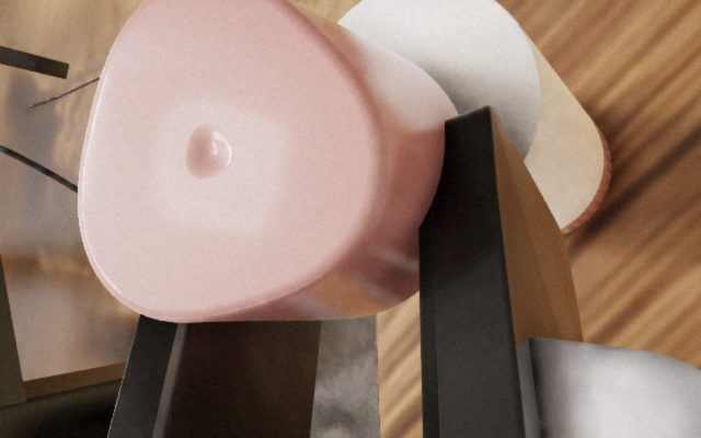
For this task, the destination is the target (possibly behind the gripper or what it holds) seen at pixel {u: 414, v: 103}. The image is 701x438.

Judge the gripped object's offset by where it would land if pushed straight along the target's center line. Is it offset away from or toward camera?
Away

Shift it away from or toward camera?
Toward

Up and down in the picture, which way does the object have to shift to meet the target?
Up

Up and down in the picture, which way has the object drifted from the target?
Down

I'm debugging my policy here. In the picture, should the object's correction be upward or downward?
Upward
